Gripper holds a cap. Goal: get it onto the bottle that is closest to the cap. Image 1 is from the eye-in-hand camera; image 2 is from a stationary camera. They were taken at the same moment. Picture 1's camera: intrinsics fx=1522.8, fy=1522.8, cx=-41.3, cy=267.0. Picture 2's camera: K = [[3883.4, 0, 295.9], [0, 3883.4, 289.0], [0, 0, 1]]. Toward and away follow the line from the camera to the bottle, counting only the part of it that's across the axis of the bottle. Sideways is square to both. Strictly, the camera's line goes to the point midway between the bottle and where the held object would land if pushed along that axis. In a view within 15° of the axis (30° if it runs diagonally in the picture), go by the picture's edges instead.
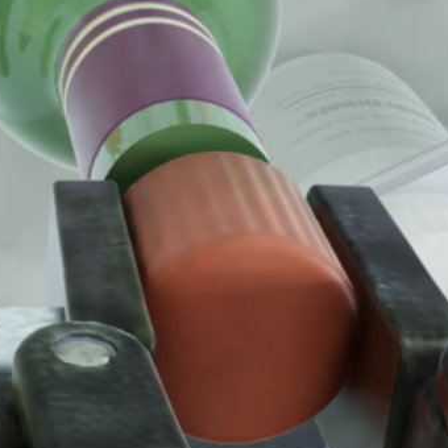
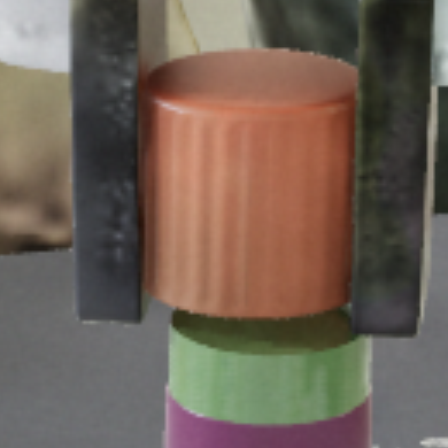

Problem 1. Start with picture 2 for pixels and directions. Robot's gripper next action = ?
Shift the cap 2 mm to the right and 4 mm nearer to the camera. Then guide it straight on.
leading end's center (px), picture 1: (207, 251)
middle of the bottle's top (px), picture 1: (188, 210)
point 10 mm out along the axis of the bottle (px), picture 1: (202, 249)
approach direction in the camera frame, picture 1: [-0.01, -0.43, 0.90]
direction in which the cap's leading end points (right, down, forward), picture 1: [-0.01, -0.44, 0.90]
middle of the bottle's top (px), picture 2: (270, 318)
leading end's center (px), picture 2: (254, 280)
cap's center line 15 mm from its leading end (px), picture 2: (256, 141)
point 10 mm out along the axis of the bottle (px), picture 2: (272, 226)
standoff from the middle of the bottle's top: 3 mm
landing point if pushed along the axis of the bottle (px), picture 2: (254, 305)
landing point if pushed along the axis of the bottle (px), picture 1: (204, 240)
